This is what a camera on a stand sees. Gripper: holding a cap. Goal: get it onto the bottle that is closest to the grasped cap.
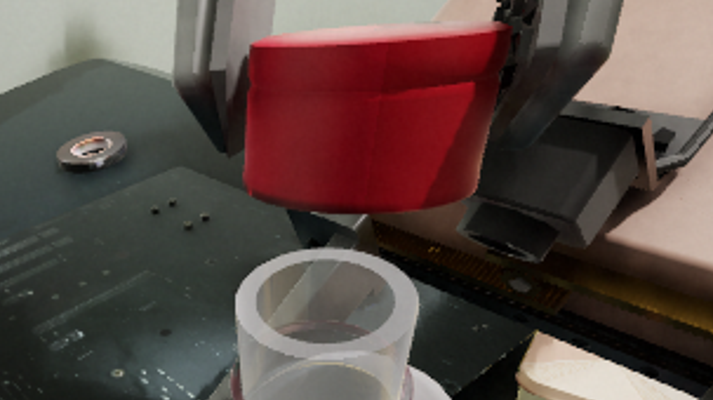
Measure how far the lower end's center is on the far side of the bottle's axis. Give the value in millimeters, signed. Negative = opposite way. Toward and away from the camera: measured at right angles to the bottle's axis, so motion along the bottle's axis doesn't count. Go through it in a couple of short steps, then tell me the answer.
Lower end at [351, 180], bottle at [322, 298]
Gap along the axis ≈ 12.2 mm
Pushed straight on, it lands at [344, 253]
Its miss has a component of 44.7 px away from the camera
Scale that way ≈ 4.07 px/mm
Offset = 44.7 / 4.07 = 11.0 mm
=> 11.0
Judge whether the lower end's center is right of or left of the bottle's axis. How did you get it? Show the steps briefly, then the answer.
Lower end at [351, 180], bottle at [322, 298]
Gap along the axis ≈ 12.2 mm
Pushed straight on, it lands at [344, 253]
Its miss has a component of 18.6 px right
Scale that way ≈ 7.08 px/mm
Offset = 18.6 / 7.08 = 2.6 mm
=> right
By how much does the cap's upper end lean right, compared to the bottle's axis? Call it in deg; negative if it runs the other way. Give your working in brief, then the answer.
Lower end at [351, 180]
10 mm back along its center line: [361, 101]
If it were straight, that would be at [358, 107]
The difference has a component of 3.8 px right
At about 8.41 px/mm, that's 3.8 / 8.41 = 0.5 mm
Its upper end leans asin(0.5 / 10) = 3° that way, so its lower end points left
=> 3
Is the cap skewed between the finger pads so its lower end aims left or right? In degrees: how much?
left, 1°
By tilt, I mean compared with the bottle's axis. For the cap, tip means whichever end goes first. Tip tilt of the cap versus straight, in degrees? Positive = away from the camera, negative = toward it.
-13°
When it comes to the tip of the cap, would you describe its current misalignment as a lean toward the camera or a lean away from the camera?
Toward
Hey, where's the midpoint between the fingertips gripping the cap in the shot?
[360, 112]
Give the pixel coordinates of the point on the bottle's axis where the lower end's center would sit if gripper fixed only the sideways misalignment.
[327, 223]
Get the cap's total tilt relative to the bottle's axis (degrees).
14°
